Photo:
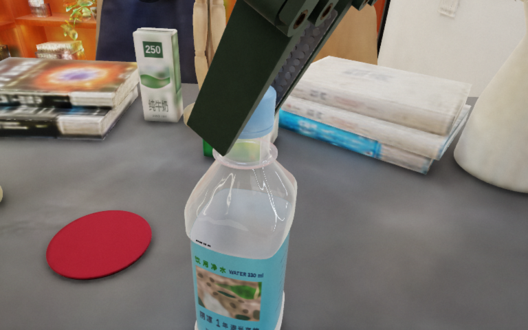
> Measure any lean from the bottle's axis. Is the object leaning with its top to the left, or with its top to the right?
Top to the right

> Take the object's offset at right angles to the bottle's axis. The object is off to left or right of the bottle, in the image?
Left

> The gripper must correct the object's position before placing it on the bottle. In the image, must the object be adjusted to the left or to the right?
To the right
